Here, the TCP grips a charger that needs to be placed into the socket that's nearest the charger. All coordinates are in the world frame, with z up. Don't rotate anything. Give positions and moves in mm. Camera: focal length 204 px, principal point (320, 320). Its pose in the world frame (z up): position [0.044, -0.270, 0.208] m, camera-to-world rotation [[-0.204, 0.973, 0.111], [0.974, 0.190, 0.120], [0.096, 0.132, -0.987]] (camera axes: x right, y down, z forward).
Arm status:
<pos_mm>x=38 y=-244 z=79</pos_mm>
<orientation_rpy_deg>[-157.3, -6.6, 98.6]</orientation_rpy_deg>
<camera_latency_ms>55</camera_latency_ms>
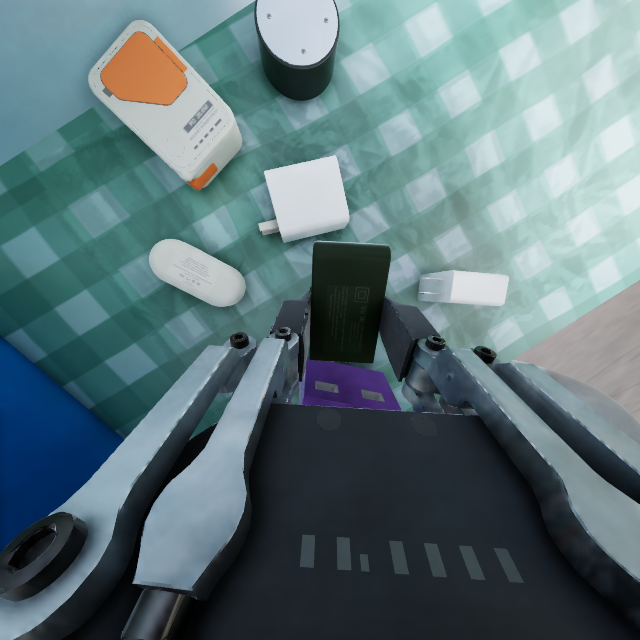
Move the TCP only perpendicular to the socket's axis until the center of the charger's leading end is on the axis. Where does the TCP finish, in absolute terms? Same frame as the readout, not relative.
x=38 y=-244 z=80
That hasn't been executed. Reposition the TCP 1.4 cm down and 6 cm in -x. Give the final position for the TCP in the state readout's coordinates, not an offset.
x=-22 y=-244 z=65
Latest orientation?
[-157.3, -6.6, 98.6]
